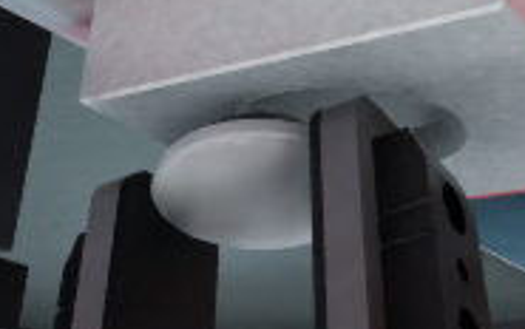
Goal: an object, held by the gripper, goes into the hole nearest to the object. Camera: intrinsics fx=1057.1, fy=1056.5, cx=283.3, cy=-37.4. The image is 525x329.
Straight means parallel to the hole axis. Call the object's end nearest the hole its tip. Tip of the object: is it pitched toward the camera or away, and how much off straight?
Away, 13°

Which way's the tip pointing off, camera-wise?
Away from the camera.

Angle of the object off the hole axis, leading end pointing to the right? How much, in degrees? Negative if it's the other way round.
-3
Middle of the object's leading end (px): x=260, y=150
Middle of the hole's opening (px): x=348, y=134
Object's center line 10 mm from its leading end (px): x=259, y=213
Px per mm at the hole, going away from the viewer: 2.5
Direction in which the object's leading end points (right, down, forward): [0.00, -0.73, 0.68]
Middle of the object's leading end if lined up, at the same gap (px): x=347, y=151
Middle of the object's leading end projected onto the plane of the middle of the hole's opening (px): x=261, y=133
